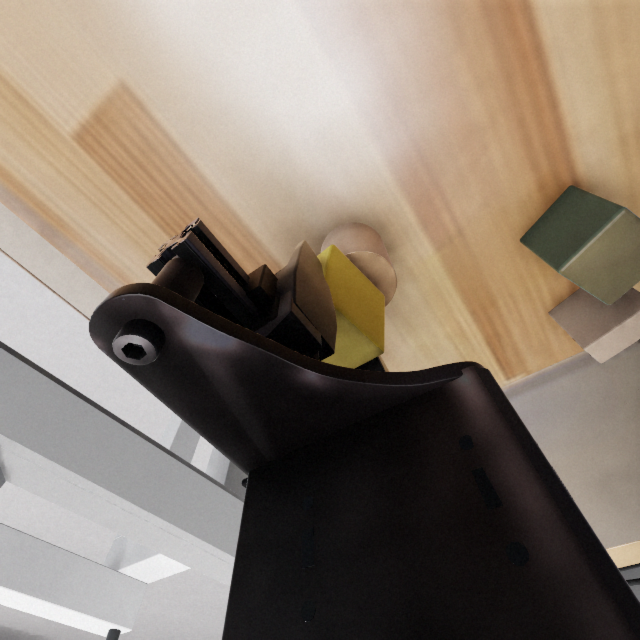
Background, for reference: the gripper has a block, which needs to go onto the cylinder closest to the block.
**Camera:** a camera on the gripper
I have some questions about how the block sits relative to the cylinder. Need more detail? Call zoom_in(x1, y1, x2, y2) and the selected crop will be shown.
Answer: zoom_in(210, 160, 450, 400)
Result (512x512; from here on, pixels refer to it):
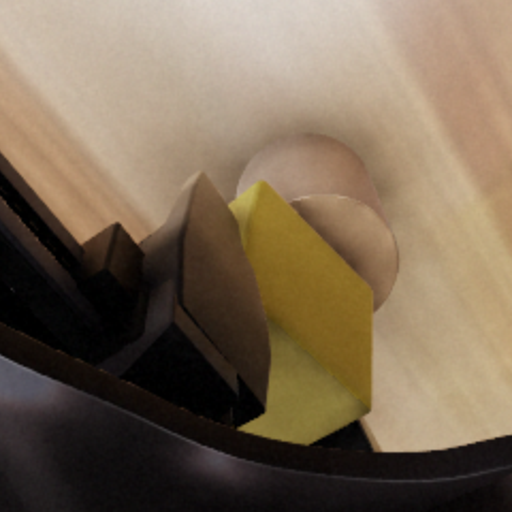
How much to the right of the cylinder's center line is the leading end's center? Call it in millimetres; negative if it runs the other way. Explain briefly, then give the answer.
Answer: Leading end at (255, 281), cylinder at (318, 270)
Gap along the axis ≈ 3.6 mm
Pushed straight on, it lands at (254, 271)
Its miss has a component of 63.6 px to the left
Scale that way ≈ 5.81 px/mm
Offset = 63.6 / 5.81 = 10.9 mm
So: -10.9
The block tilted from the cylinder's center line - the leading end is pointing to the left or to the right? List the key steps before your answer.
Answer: Leading end at (255, 281)
10 mm back along its center line: (247, 318)
If it were straight, that would be at (257, 313)
The difference has a component of 10.4 px to the left
At about 6.32 px/mm, that's 10.4 / 6.32 = 1.6 mm
Its back end leans asin(1.6 / 10) = 9° that way, so its leading end points to the right
So: right
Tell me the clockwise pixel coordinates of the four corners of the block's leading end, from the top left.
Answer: (139, 274), (262, 174), (375, 289), (248, 369)
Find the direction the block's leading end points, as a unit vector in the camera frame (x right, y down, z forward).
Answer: [0.14, -0.64, 0.75]
